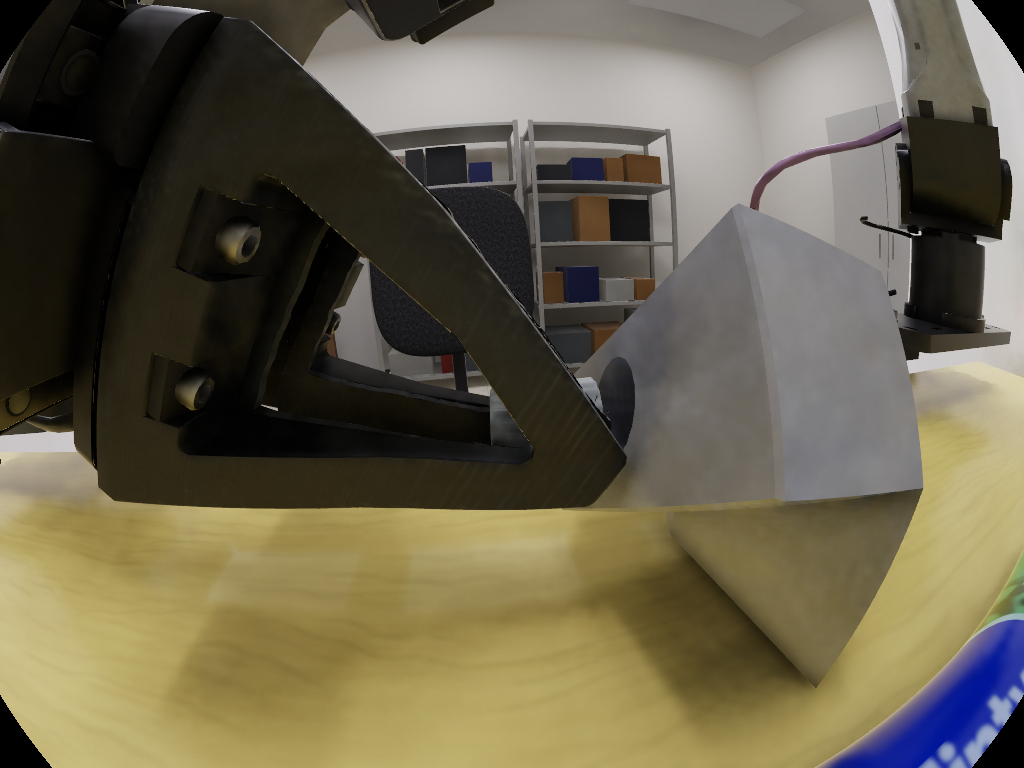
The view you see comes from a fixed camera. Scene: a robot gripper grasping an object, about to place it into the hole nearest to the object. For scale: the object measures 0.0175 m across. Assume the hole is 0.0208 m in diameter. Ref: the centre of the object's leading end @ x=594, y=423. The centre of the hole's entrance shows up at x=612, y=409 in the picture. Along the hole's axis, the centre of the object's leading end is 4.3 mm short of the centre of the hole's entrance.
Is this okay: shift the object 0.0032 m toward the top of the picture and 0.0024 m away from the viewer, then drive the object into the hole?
No. Swing the object's tail end 8.2 degrees toward the top of the picture and 6.9 degrees toward the viewer, pivoting on its leading end. Then make that move, and guide it straight in.

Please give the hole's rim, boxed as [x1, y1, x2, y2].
[593, 357, 634, 461]

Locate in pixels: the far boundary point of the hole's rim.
x=594, y=408

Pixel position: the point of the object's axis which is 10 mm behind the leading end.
x=541, y=426

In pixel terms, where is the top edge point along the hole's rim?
x=616, y=356

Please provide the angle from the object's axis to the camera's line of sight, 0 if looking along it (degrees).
77.3

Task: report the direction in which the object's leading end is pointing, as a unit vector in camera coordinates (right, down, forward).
[1.00, -0.04, 0.03]

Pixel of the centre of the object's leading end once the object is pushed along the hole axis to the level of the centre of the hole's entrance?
x=615, y=425
